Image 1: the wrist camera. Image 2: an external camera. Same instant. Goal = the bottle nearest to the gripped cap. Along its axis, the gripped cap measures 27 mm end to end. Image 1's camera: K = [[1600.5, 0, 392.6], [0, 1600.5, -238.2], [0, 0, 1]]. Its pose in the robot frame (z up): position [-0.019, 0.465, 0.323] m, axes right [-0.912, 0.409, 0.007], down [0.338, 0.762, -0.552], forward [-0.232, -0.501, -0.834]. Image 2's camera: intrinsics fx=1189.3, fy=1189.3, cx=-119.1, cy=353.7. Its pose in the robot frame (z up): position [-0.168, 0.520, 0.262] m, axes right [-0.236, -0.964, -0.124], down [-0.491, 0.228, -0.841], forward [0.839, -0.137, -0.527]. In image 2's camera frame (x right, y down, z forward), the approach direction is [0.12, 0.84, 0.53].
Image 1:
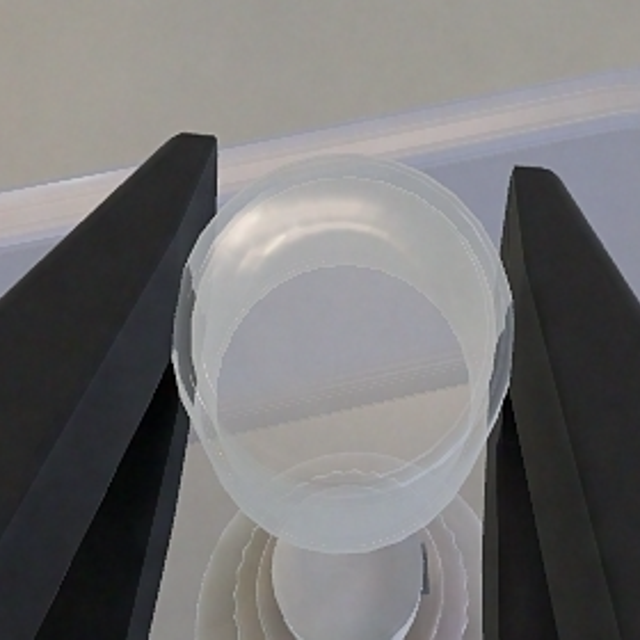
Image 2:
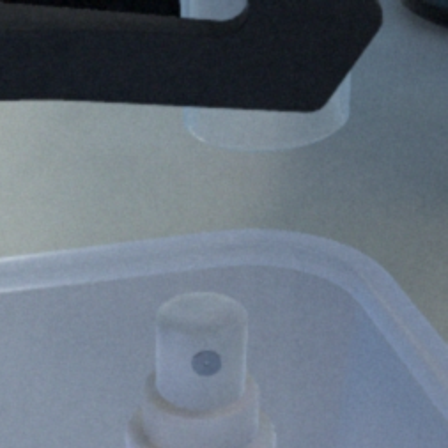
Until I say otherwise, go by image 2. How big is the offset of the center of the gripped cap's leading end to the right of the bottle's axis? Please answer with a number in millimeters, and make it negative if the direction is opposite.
7.8
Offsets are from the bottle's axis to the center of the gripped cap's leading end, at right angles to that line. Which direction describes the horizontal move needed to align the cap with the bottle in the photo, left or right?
Left
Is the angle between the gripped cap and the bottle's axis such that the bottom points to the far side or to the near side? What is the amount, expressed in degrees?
1 degree to the far side
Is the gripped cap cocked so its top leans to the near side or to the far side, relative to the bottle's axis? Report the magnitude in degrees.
1 degree to the near side
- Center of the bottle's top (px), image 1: (347, 566)
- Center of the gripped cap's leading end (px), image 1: (343, 396)
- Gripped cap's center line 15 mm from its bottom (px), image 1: (343, 356)
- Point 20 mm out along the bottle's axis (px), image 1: (343, 532)
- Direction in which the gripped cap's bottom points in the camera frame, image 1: [-0.03, 0.52, 0.85]
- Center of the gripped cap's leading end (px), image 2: (265, 120)
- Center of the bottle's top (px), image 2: (202, 311)
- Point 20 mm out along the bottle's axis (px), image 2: (204, 192)
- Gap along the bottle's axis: 30.6 mm
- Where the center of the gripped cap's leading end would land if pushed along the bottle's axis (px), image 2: (255, 310)
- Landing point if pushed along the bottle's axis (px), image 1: (349, 470)
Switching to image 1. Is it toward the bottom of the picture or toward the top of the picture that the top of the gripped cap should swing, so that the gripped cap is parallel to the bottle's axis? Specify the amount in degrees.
2 degrees up
